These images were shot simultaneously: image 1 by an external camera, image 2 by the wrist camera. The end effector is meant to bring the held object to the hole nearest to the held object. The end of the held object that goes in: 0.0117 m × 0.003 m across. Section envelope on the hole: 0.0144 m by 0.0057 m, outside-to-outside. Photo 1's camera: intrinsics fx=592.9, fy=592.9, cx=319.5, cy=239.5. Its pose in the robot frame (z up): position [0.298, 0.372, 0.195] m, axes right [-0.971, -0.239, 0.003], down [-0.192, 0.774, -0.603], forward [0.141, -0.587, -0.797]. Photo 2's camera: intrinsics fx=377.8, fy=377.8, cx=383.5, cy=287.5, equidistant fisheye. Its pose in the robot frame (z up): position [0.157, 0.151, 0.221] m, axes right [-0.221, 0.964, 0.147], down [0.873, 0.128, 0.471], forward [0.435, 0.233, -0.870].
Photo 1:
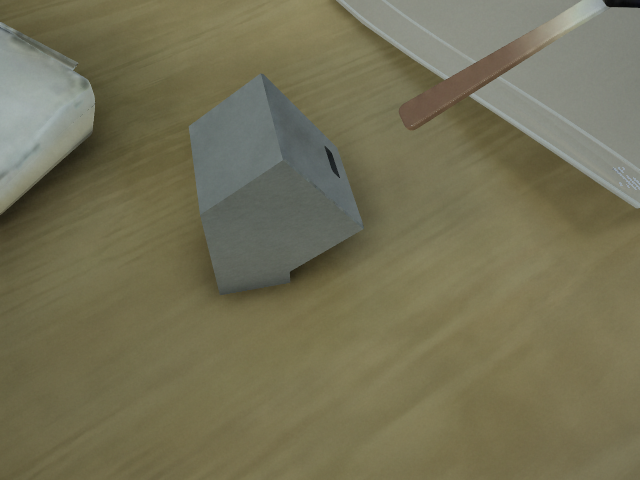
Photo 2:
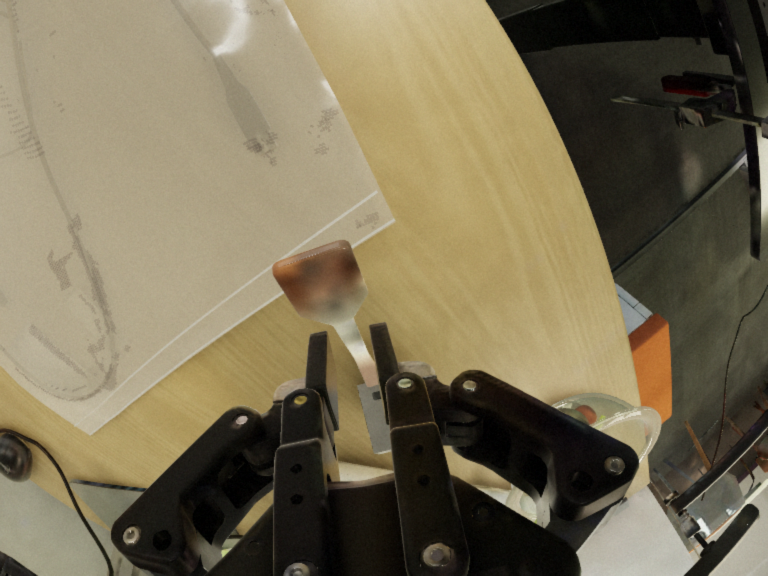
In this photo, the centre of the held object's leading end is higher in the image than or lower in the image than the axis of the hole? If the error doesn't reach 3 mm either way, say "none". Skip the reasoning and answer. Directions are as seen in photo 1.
none

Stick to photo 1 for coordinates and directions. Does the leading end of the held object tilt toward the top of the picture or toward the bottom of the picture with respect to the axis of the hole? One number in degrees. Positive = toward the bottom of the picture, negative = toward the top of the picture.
-1.3

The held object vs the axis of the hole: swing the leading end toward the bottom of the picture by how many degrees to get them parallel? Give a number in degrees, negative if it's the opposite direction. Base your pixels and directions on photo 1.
+1.3

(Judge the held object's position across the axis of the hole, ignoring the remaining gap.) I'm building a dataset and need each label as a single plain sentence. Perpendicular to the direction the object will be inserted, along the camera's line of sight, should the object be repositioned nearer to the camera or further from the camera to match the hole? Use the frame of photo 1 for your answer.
It should be repositioned nearer to the camera.

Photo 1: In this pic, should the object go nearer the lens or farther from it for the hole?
Nearer

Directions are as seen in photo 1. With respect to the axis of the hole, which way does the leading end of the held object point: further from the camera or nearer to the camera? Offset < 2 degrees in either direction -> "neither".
neither

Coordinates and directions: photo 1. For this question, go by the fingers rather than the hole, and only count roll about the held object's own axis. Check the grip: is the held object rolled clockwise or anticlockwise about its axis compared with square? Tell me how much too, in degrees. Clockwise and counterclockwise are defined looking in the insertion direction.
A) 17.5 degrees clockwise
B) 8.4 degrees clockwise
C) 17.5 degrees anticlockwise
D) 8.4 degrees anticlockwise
D
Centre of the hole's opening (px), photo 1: [332, 161]
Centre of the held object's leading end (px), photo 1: [402, 120]
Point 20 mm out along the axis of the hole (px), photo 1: [377, 132]
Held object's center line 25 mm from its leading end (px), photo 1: [465, 82]
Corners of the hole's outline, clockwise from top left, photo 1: [323, 144], [331, 152], [340, 179], [332, 171]
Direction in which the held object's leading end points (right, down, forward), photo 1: [-0.83, 0.46, 0.33]
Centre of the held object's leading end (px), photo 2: [376, 382]
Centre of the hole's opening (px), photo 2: [382, 394]
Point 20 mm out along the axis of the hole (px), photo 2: [379, 388]
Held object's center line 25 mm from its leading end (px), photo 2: [370, 373]
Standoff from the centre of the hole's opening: 29.7 mm
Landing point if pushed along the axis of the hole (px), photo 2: [381, 391]
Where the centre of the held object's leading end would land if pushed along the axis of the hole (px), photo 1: [334, 163]

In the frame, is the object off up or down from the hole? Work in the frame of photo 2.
up

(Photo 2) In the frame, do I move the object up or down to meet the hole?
down
